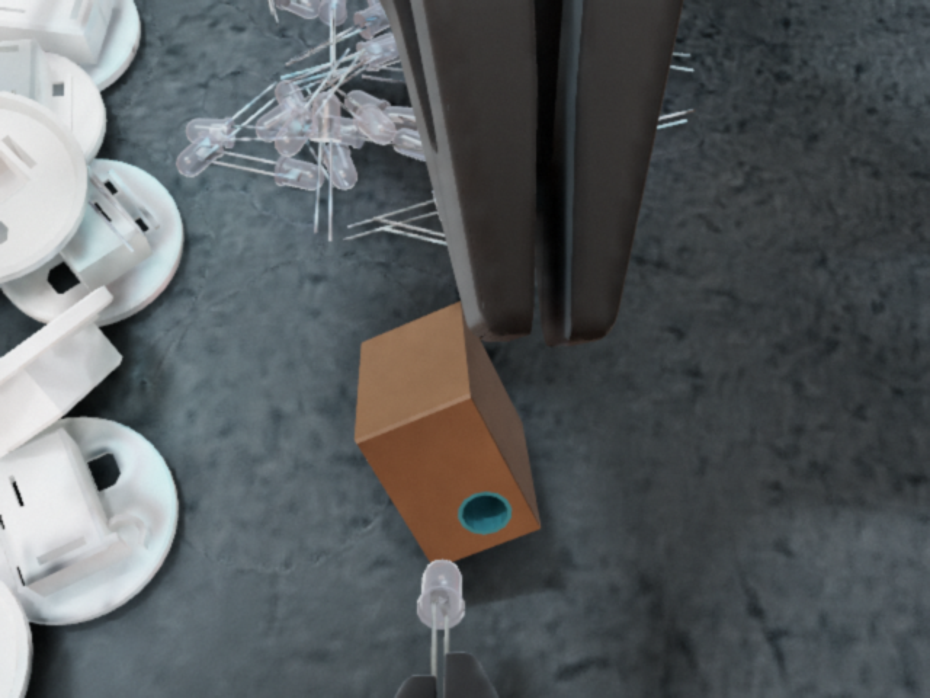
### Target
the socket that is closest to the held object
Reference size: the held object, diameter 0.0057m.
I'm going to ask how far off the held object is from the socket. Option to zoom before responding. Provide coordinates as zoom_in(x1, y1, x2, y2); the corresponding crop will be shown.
zoom_in(250, 308, 640, 698)
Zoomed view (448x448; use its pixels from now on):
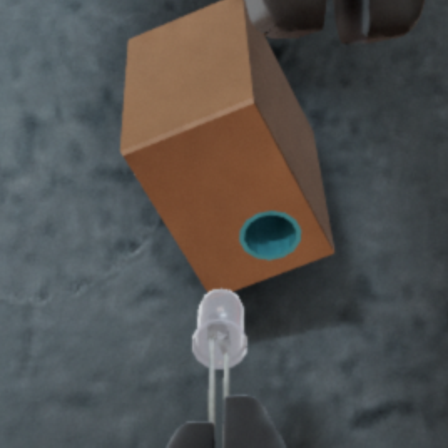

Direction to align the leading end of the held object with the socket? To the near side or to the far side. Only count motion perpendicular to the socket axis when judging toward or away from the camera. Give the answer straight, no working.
far side

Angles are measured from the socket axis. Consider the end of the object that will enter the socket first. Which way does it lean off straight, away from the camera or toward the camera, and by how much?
Away from the camera, 8°
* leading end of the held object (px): (221, 299)
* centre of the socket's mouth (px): (270, 235)
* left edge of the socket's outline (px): (244, 237)
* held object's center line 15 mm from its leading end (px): (217, 387)
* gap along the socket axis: 14.5 mm
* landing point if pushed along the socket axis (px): (217, 216)
